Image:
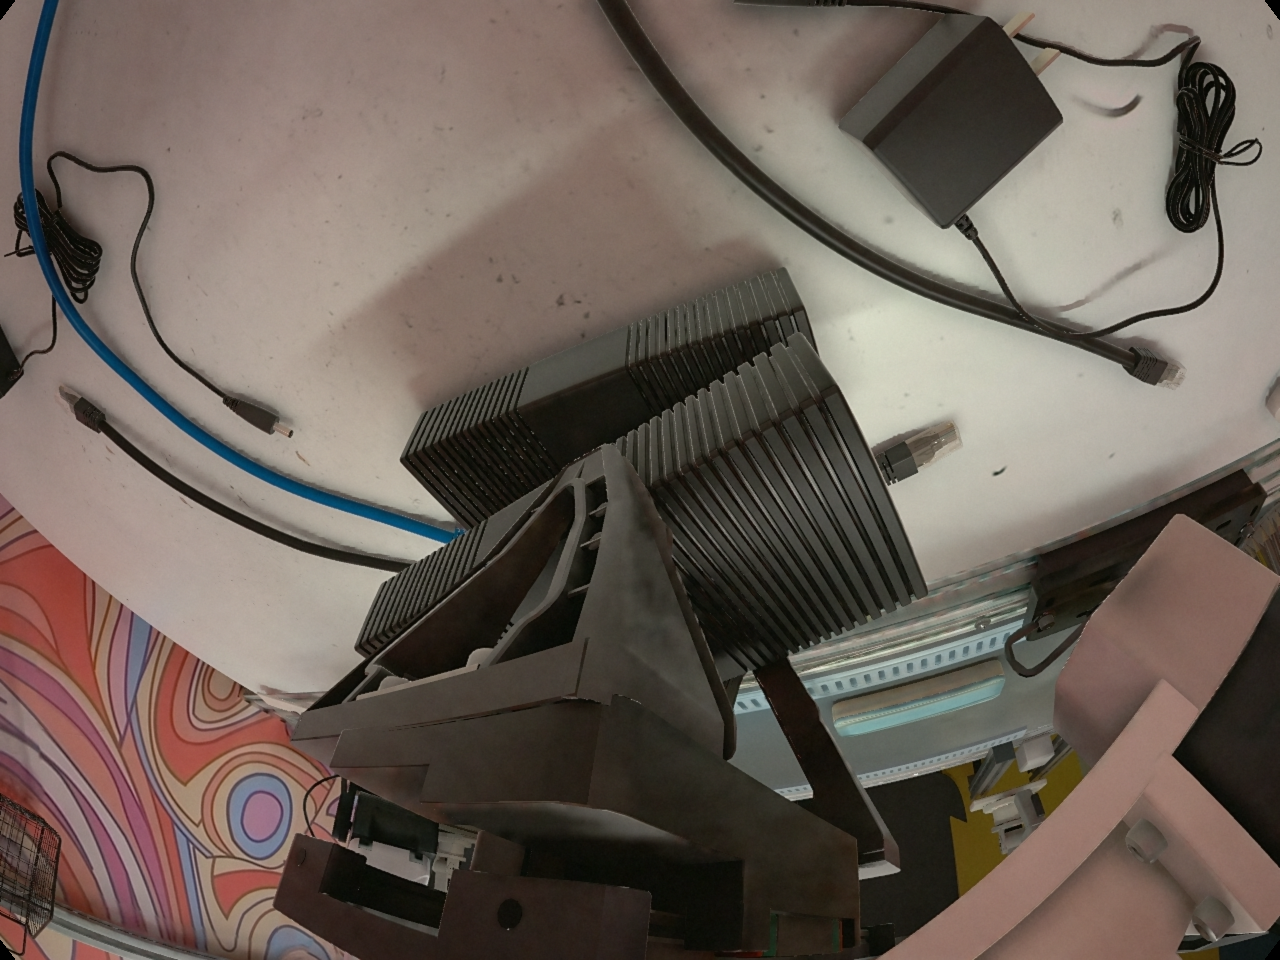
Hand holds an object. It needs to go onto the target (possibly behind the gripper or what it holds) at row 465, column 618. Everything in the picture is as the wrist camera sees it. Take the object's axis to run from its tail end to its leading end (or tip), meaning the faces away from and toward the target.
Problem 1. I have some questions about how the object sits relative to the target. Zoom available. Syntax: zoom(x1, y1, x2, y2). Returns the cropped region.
zoom(120, 110, 910, 900)
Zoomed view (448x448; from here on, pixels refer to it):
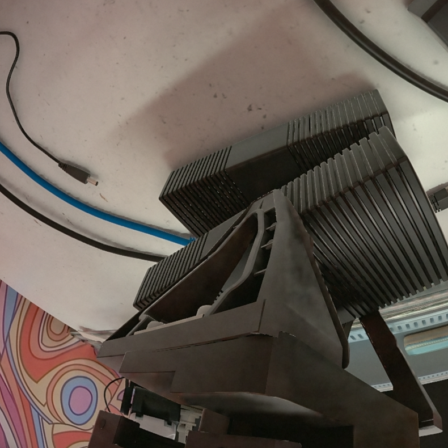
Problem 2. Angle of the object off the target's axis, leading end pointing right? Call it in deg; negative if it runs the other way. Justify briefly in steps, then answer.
Leading end at (284, 256)
10 mm back along its center line: (284, 271)
If it were straight, that would be at (283, 273)
The difference has a component of 0.3 px right
At about 2.17 px/mm, that's 0.3 / 2.17 = 0.1 mm
Its tail end leans asin(0.1 / 10) = 1° that way, so its leading end points left
So: -1
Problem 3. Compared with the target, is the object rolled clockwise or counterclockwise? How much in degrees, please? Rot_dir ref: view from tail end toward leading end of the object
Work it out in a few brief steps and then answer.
Across its leading end, its midline runs from (190, 301) to (418, 187)
Matched to the target, that would run from (176, 289) to (425, 207)
So it's rolled about 10° counterclockwise
So: 10° counterclockwise
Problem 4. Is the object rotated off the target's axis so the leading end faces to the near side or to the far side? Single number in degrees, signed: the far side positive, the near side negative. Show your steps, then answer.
If it were straight, the object would be seen about 54° from end-on
It's seen about 45° from end-on
Its tail end leans 54 - 45 = 9° to the near side, so its leading end points to the far side
So: +9
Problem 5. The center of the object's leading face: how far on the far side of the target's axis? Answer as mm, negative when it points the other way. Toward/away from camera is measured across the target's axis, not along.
-0.7
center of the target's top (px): (282, 201)
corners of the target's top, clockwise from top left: (156, 198), (388, 109), (414, 205), (217, 259)
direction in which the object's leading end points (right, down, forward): [0.01, -0.59, 0.81]
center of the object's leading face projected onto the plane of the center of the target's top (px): (288, 201)
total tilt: 10°
